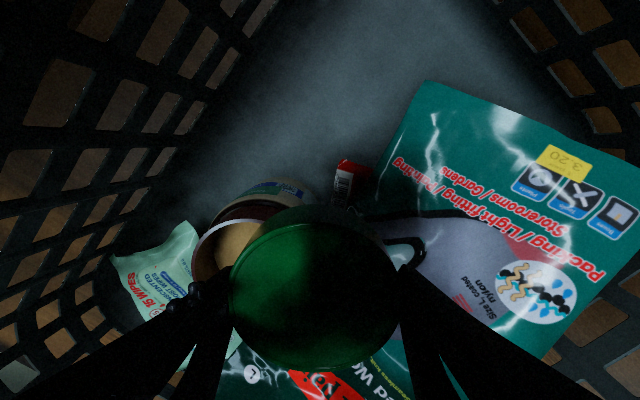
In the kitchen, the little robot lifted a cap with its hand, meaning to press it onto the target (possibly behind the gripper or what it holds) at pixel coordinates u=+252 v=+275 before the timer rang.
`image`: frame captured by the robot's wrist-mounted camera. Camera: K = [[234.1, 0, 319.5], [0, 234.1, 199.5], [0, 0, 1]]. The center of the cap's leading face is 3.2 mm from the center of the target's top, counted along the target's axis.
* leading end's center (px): [315, 274]
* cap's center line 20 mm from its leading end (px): [313, 304]
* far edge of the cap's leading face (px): [296, 330]
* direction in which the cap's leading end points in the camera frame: [0.02, -0.27, 0.96]
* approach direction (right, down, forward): [0.03, -0.29, 0.95]
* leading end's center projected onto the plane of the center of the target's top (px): [316, 270]
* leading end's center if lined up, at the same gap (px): [250, 280]
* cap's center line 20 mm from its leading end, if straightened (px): [313, 306]

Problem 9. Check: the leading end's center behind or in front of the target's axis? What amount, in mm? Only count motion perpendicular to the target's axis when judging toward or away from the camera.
in front, 13 mm

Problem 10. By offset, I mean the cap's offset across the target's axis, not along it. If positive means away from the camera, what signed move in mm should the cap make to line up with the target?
+13 mm

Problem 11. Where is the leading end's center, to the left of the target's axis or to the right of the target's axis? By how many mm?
right, 28 mm

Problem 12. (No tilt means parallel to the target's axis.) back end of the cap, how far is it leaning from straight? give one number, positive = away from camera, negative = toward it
-2°

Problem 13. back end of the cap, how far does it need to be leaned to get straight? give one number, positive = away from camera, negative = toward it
+2°
